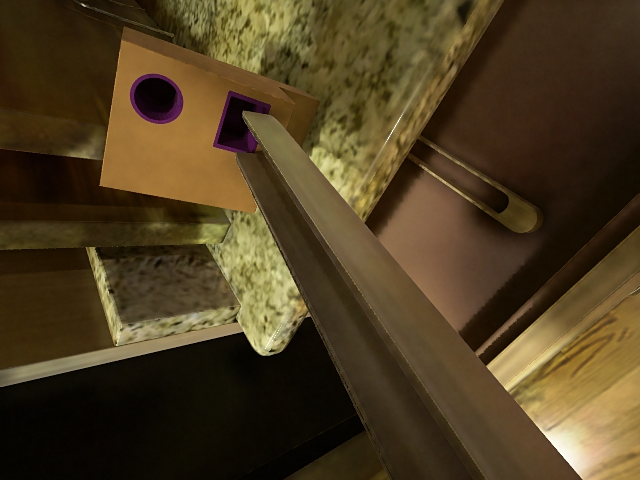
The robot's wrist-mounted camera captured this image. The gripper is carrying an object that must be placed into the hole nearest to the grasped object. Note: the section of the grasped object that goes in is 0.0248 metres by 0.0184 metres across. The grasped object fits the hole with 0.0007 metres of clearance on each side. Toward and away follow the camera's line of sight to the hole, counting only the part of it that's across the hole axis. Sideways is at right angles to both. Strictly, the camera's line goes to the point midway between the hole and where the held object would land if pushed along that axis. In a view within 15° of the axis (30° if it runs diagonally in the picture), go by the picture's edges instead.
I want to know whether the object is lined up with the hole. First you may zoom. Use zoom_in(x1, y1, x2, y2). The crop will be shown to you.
zoom_in(160, 70, 320, 230)
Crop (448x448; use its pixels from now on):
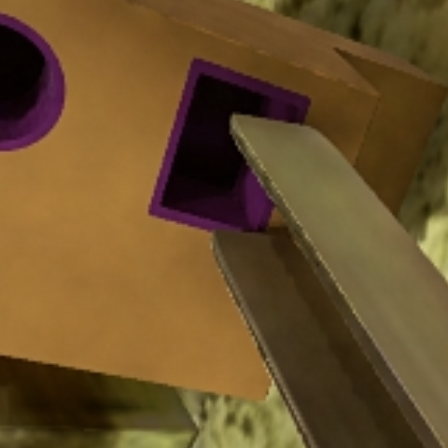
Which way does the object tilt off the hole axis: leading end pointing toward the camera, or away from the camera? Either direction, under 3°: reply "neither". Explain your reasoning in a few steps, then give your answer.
If it were straight, the object would be seen about 24° from end-on
It's seen about 24° from end-on
Its rear end leans 24 - 24 = 0°
Final answer: neither
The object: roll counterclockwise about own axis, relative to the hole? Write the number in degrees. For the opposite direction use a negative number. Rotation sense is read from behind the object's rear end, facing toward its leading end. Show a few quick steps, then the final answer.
Across its leading end, its midline runs from (218, 178) to (302, 190)
Matched to the hole, that would run from (220, 171) to (300, 195)
So it's rolled about 8° counterclockwise
Final answer: 8
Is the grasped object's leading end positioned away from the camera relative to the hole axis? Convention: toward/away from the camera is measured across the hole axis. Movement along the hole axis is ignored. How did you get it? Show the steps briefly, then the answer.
Leading end at (261, 184), hole at (229, 156)
Gap along the axis ≈ 6.0 mm
Pushed straight in, it lands at (254, 172)
Its miss has a component of 26.5 px away from the camera
Scale that way ≈ 5.1 px/mm
Offset = 26.5 / 5.1 = 5.2 mm
Final answer: Yes
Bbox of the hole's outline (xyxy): [159, 72, 299, 232]
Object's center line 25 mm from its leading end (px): (295, 237)
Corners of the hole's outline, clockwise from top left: (199, 72), (299, 107), (256, 232), (159, 206)
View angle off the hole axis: 22°
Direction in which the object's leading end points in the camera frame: [-0.37, -0.58, 0.73]
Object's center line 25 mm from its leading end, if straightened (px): (295, 238)
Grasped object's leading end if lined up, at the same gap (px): (235, 168)
